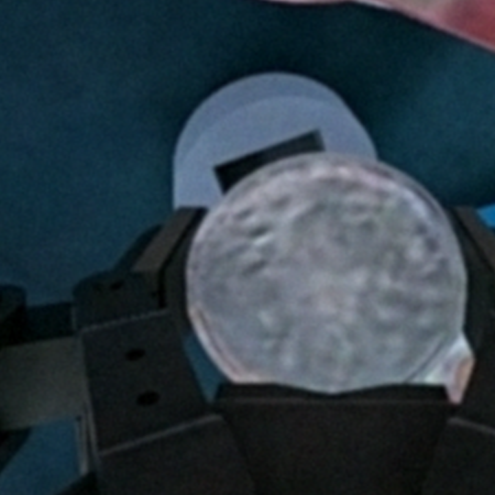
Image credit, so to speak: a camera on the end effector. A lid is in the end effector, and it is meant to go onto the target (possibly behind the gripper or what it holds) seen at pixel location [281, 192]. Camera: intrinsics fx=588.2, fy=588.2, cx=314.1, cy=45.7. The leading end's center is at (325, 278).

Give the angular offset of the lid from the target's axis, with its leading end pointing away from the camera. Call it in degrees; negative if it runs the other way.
+10
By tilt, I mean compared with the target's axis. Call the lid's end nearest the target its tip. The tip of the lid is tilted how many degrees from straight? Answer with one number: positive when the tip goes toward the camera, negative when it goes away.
-10°
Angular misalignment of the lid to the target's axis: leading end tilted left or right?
right
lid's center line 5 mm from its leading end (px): (325, 291)
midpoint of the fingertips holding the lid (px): (325, 246)
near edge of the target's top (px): (247, 103)
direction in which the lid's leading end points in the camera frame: [0.00, -0.21, 0.98]
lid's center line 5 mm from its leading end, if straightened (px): (331, 293)
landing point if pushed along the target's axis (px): (290, 189)
